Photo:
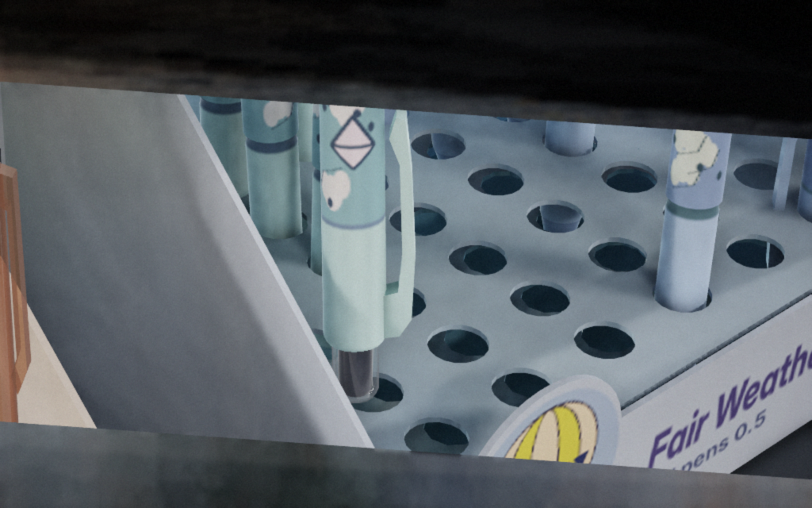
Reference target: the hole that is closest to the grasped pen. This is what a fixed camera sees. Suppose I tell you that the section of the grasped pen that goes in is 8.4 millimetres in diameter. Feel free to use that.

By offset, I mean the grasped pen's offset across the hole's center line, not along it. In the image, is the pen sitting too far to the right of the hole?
No

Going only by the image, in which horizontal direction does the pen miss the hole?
Leftward

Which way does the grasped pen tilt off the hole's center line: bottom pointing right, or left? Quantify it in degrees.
Right, 2°

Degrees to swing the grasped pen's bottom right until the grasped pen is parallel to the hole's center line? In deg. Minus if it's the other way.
-2

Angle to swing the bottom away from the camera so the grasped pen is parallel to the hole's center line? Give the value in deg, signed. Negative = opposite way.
8

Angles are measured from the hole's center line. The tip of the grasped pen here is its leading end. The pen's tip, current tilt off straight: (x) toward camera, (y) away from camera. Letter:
x

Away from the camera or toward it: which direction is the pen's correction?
Away from the camera.

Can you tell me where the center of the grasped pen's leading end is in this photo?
[355, 394]

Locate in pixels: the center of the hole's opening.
[371, 392]

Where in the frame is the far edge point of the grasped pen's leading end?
[356, 382]

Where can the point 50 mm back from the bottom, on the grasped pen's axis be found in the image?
[351, 146]

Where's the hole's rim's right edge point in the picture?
[404, 393]

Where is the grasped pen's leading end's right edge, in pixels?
[379, 394]

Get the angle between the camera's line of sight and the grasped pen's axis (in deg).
58°

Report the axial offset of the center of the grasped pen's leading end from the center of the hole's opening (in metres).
0.0022 m

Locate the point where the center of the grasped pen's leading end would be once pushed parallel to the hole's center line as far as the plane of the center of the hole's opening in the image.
[355, 403]

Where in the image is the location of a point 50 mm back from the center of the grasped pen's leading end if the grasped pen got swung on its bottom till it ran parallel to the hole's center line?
[360, 167]

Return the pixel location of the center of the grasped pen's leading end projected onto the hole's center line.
[372, 383]
